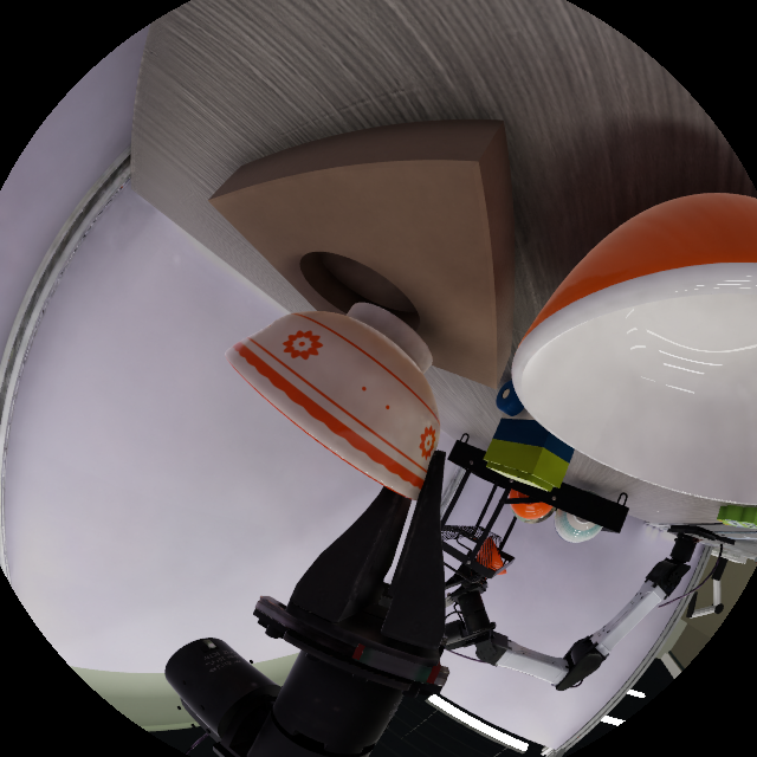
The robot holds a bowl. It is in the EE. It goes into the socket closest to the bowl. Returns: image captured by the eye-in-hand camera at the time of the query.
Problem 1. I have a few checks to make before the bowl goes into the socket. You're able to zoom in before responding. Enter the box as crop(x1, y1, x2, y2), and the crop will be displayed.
crop(230, 170, 630, 570)
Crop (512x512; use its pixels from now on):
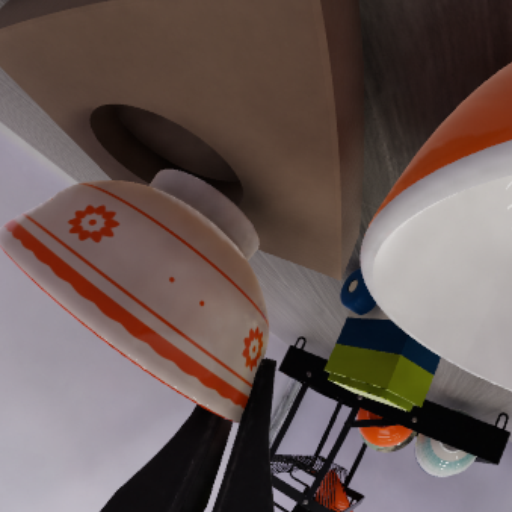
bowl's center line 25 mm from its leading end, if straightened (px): [178, 265]
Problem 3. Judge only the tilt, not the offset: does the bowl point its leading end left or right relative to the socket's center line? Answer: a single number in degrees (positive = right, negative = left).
8
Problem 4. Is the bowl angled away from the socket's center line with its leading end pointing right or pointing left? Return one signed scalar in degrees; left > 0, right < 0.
-8
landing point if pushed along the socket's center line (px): [217, 192]
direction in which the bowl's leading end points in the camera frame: [0.58, -0.79, 0.19]
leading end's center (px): [207, 211]
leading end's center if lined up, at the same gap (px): [152, 180]
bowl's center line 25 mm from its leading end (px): [170, 260]
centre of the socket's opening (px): [163, 162]
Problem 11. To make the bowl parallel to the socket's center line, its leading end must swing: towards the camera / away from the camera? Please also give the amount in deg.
1° towards
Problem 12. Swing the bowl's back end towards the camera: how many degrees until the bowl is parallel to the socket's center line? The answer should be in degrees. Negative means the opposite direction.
-1
